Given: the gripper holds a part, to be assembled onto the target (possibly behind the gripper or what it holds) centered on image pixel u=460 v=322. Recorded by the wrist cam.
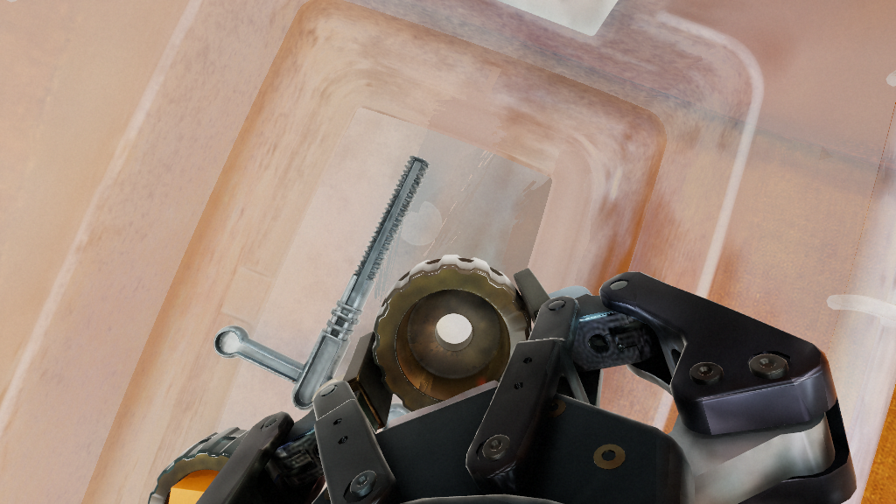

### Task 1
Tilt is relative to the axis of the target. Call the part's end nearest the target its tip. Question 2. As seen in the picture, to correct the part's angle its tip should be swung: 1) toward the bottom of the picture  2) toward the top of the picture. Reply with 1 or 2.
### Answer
1
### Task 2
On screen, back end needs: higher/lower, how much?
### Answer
Higher, 5°
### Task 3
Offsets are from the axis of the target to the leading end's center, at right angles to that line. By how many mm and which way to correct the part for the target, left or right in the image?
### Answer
2.5 mm right
